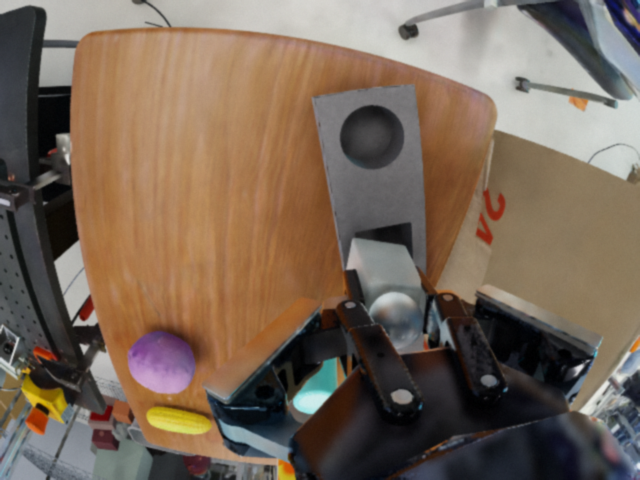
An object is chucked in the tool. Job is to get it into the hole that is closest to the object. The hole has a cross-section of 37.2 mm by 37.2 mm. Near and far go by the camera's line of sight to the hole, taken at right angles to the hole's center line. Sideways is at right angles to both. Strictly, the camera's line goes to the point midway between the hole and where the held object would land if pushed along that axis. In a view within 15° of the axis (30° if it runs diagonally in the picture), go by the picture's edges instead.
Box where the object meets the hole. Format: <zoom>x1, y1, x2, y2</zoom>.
<zoom>230, 230, 480, 480</zoom>
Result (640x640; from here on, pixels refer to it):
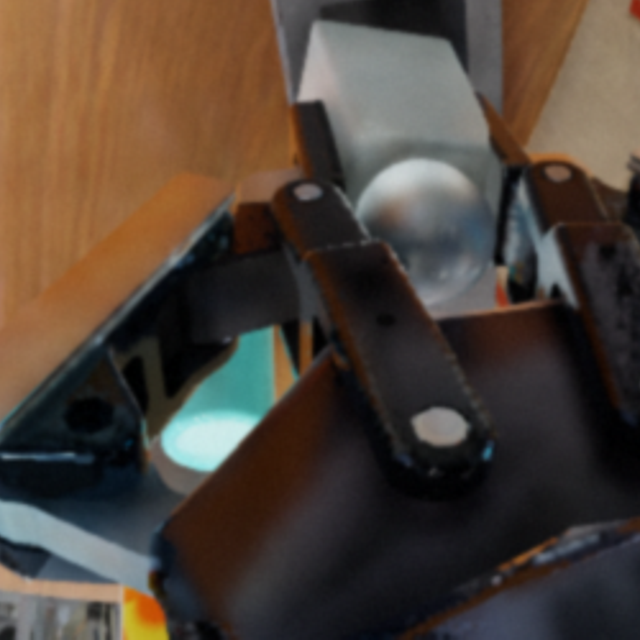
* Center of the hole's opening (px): [398, 57]
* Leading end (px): [368, 94]
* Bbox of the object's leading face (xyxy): [287, 17, 450, 163]
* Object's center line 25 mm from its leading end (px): [385, 135]
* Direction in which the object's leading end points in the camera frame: [0.01, -0.29, 0.96]
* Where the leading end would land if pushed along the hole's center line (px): [364, 84]
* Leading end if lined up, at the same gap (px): [403, 67]

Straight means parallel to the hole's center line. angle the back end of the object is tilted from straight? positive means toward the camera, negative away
+10°

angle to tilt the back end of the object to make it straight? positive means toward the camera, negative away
-10°

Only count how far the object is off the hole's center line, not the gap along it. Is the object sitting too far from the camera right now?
Yes

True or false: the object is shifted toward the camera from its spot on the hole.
False

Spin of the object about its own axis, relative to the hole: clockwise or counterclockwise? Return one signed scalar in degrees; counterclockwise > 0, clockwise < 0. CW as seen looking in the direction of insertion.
-19

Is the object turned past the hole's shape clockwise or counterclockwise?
clockwise
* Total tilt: 11°
